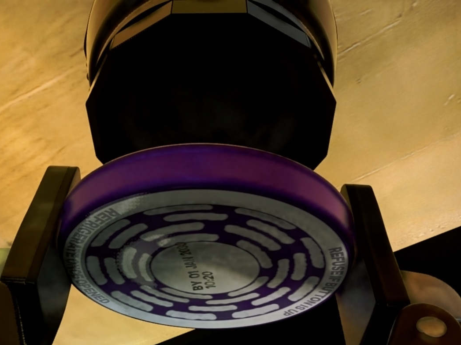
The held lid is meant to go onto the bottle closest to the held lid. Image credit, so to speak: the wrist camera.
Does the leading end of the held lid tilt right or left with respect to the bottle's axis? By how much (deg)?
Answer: right, 0.8°

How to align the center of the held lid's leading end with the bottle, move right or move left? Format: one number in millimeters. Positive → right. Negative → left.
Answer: 1

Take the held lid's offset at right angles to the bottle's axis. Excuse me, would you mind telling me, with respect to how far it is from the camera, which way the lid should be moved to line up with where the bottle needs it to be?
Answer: Nearer the camera

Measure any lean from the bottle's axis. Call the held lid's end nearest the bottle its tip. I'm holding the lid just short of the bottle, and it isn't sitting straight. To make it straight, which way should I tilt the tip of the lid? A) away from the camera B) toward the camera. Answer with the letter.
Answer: A
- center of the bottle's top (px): [211, 131]
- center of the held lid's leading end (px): [206, 238]
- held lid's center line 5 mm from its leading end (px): [205, 257]
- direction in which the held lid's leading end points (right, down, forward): [0.02, -0.82, 0.57]
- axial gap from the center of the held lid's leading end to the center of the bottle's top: 21 mm
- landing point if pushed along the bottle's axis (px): [206, 180]
